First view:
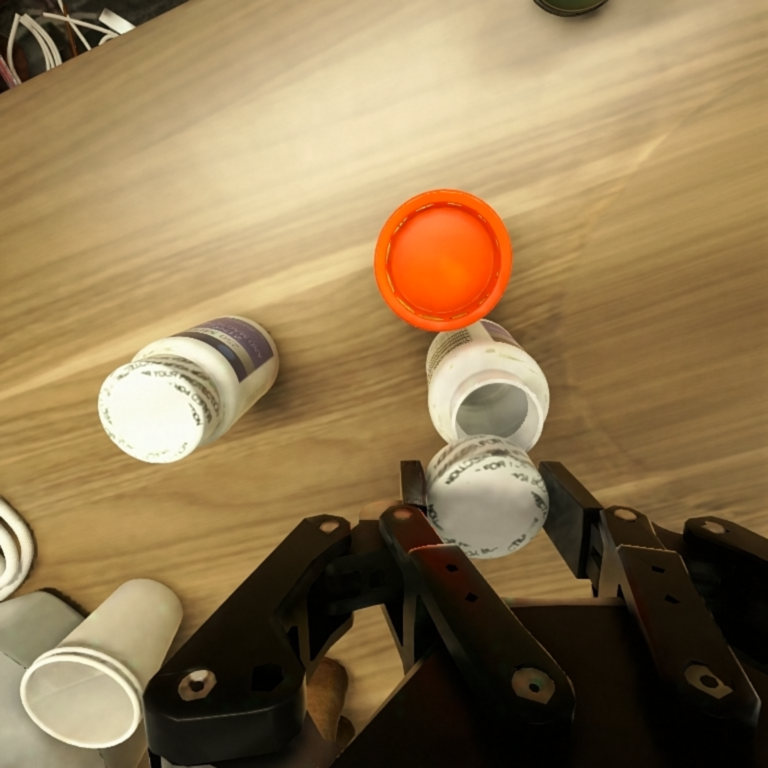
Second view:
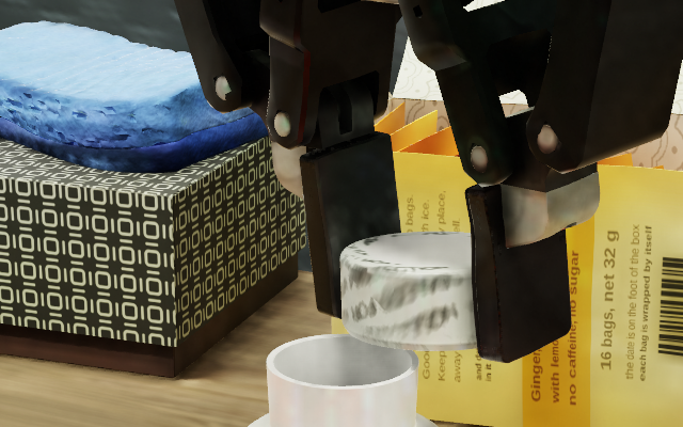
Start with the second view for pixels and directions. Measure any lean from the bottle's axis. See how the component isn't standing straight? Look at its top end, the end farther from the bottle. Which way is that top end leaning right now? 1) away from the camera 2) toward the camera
1

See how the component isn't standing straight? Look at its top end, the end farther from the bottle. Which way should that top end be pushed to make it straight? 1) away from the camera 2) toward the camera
2

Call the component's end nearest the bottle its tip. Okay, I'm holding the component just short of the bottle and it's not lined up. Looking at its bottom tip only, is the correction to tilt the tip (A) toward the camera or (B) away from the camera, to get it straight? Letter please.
B

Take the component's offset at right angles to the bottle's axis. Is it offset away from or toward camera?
Away

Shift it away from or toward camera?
Toward

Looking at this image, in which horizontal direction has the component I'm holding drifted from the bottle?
To the right.

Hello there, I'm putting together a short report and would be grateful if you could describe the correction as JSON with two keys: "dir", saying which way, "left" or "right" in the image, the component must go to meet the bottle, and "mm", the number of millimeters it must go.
{"dir": "left", "mm": 19}

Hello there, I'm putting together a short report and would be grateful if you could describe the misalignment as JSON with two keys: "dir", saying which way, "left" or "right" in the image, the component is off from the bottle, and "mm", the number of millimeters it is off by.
{"dir": "right", "mm": 19}
